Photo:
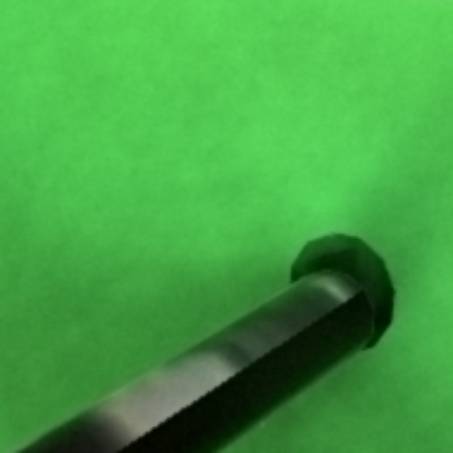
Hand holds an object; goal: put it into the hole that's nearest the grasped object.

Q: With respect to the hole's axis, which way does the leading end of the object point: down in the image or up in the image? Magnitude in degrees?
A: up, 8 degrees
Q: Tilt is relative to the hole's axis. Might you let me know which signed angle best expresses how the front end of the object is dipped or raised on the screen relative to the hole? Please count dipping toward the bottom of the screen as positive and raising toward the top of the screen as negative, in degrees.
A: -8°
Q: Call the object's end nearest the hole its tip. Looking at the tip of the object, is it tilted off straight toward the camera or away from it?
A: Away
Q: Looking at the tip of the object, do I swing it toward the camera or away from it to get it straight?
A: Toward
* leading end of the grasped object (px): [340, 308]
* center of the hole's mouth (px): [340, 293]
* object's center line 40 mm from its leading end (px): [141, 440]
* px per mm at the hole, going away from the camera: 7.7
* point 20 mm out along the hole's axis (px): [232, 326]
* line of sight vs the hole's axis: 34 degrees
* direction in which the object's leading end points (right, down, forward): [0.50, -0.16, 0.85]
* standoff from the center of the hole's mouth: 1.2 mm
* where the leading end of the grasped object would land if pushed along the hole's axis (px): [346, 306]
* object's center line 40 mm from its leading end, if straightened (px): [100, 386]
